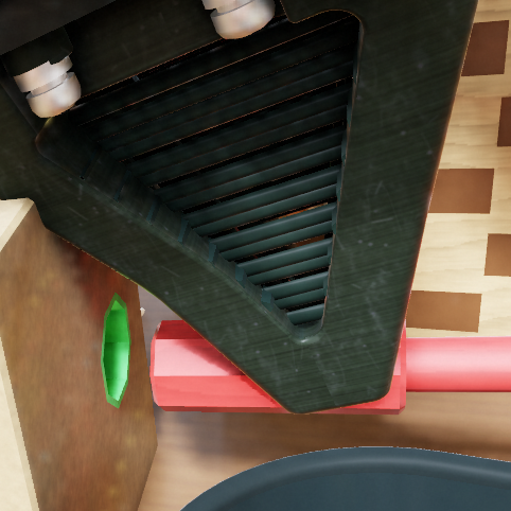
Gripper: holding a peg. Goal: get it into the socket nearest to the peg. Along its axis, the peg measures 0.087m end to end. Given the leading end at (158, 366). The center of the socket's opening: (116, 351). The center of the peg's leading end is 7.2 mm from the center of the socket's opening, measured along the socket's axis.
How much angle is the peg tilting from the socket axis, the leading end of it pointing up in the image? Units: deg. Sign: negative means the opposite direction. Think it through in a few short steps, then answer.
Leading end at (158, 366)
30 mm back along its center line: (360, 365)
If it were straight, that would be at (360, 370)
The difference has a component of 5.2 px up in the image
At about 6.67 px/mm, that's 5.2 / 6.67 = 0.8 mm
Its back end leans asin(0.8 / 30) = 2° that way, so its leading end points down in the image
Answer: -2

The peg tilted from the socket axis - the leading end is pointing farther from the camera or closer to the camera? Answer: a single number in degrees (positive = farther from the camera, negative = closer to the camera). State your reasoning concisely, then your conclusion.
If it were straight, the peg would be seen about 78° from end-on
It's seen about 78° from end-on
Its back end leans 78 - 78 = 0°
Answer: 0

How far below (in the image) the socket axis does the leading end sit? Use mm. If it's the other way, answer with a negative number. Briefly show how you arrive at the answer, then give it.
Leading end at (158, 366), socket at (116, 351)
Gap along the axis ≈ 7.2 mm
Pushed straight in, it lands at (115, 365)
Its miss has a component of 14.6 px down in the image
Scale that way ≈ 5.96 px/mm
Offset = 14.6 / 5.96 = 2.4 mm
Answer: 2.4
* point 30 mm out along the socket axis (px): (309, 353)
